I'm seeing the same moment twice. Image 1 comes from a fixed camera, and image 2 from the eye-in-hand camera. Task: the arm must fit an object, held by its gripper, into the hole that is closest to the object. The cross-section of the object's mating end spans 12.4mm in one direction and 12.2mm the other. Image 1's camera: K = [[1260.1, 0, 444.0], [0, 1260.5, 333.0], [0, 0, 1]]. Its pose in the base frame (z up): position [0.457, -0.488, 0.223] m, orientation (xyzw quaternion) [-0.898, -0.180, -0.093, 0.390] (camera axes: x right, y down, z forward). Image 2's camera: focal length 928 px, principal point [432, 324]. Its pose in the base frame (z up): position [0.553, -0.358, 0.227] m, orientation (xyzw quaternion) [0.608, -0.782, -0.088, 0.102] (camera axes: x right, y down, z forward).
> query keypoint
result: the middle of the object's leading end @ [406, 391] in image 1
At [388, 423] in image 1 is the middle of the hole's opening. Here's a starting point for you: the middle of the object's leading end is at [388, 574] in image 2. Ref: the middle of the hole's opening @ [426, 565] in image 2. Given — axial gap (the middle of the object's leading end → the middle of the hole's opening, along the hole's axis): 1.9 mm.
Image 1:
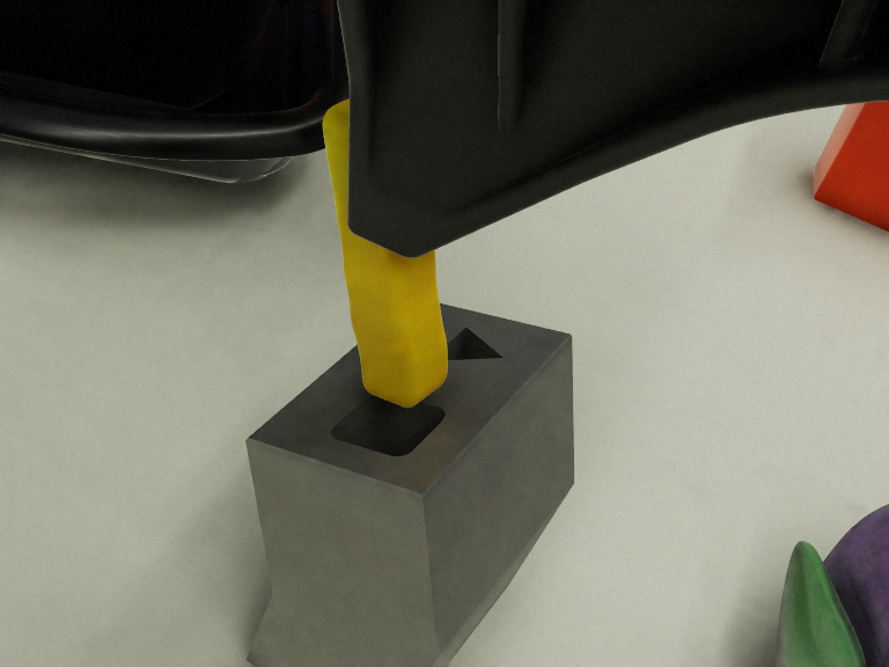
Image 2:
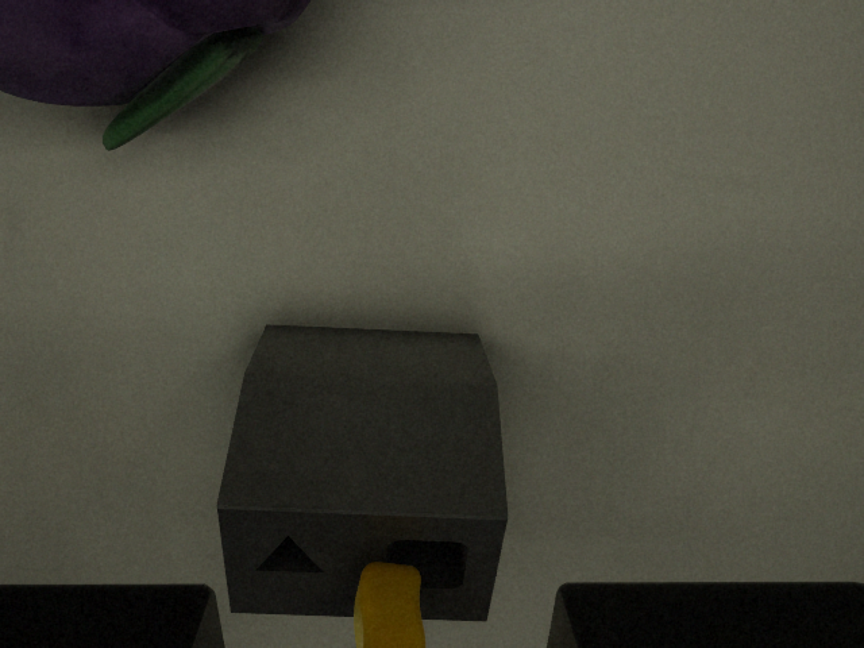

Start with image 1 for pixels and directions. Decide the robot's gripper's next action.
Turn the object 7 degrees counterclockwise, as seen from its back end. Shift the object 3.6 mm left and 6.3 mm to the near side. Then slide it straight in.
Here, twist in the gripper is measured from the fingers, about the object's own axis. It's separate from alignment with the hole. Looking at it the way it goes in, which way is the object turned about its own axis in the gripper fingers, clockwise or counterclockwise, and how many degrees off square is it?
10° clockwise
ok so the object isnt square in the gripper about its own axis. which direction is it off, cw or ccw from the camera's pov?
cw
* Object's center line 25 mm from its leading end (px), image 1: [391, 265]
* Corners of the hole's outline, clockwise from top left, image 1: [324, 435], [375, 389], [451, 410], [403, 460]
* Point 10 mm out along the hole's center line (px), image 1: [383, 373]
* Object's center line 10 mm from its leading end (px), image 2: [388, 621]
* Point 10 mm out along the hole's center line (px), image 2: [426, 610]
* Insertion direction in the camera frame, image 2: [-0.01, -0.66, 0.75]
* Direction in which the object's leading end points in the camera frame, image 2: [-0.02, -0.67, 0.74]
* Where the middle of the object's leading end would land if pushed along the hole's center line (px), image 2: [389, 566]
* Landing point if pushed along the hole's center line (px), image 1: [407, 400]
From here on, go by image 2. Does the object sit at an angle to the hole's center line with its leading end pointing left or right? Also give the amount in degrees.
Left, 1 degree
